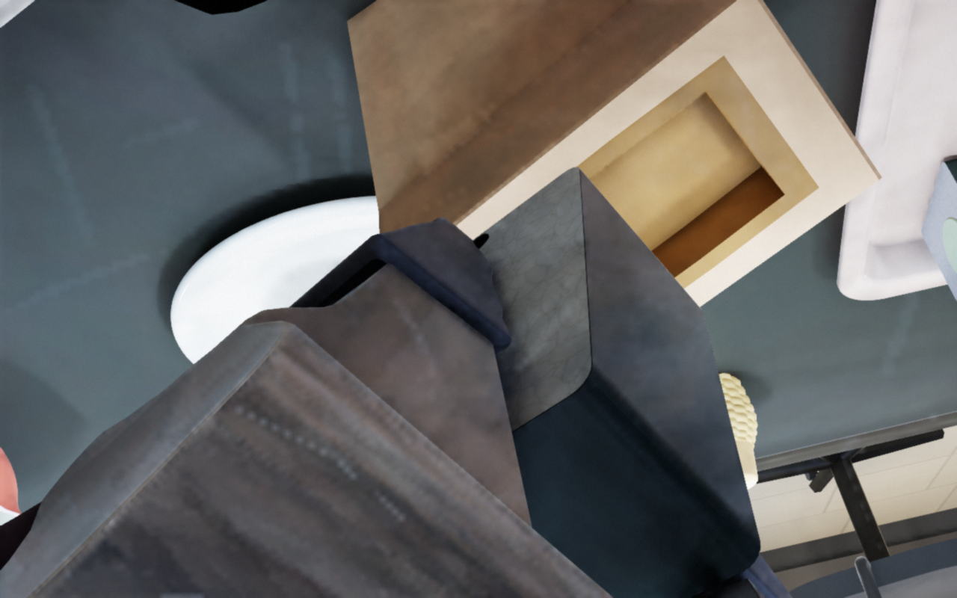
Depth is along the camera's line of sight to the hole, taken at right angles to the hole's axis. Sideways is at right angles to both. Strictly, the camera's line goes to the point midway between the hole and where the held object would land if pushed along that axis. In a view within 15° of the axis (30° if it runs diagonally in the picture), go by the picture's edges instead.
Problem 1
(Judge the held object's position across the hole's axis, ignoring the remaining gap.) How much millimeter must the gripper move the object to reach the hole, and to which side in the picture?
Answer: 20.9 mm to the right

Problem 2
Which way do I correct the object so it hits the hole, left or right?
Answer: right

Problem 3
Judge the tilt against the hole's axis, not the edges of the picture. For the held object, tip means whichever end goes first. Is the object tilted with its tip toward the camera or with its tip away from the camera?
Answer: It's tilted 4.5° with its tip away from the camera.

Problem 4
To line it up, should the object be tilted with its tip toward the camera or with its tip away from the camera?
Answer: Tilt it 4.5° with its tip toward the camera.

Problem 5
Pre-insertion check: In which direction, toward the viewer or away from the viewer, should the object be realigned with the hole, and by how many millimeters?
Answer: Away from the viewer, 18.3 mm

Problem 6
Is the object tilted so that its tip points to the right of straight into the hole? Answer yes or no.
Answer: yes
